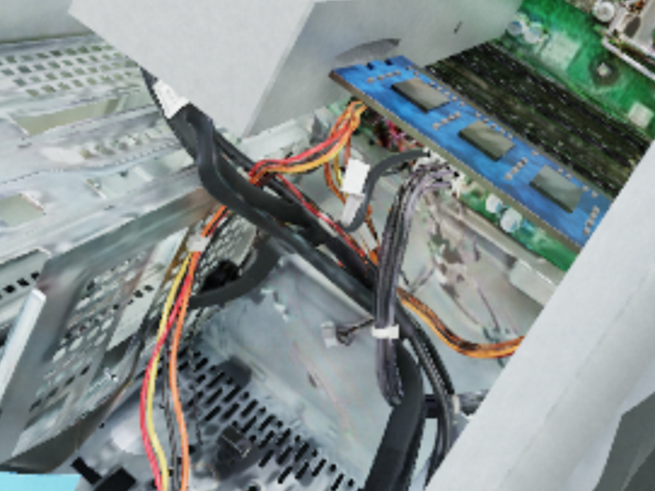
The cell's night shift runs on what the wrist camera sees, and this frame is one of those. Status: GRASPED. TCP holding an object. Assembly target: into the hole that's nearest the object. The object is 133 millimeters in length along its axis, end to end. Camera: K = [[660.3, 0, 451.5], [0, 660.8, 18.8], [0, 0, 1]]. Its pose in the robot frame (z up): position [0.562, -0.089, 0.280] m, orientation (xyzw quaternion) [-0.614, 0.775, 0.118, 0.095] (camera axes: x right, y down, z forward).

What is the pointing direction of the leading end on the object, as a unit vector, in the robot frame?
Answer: [0.69, 0.72, -0.06]
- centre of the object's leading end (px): (369, 64)

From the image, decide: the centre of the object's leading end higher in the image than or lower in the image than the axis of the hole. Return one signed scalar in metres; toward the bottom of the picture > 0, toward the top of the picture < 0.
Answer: 0.0021

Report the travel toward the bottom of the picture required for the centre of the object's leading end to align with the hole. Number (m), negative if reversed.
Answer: -0.0021
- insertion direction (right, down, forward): [-0.83, -0.52, 0.22]
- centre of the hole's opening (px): (368, 51)

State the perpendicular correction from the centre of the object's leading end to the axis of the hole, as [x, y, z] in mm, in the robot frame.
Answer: [1.4, -1.3, -0.7]
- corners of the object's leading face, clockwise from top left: (330, 69), (402, 55), (399, 60), (327, 76)
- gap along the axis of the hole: 0.0015 m

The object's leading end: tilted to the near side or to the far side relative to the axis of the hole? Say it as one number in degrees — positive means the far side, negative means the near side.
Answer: 3

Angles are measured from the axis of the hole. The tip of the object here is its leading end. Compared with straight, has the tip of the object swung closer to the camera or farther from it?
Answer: farther
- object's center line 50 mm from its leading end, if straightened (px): (594, 214)
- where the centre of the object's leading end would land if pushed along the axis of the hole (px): (362, 60)

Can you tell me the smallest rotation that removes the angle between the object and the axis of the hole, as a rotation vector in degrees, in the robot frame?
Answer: [2, -2, 0]
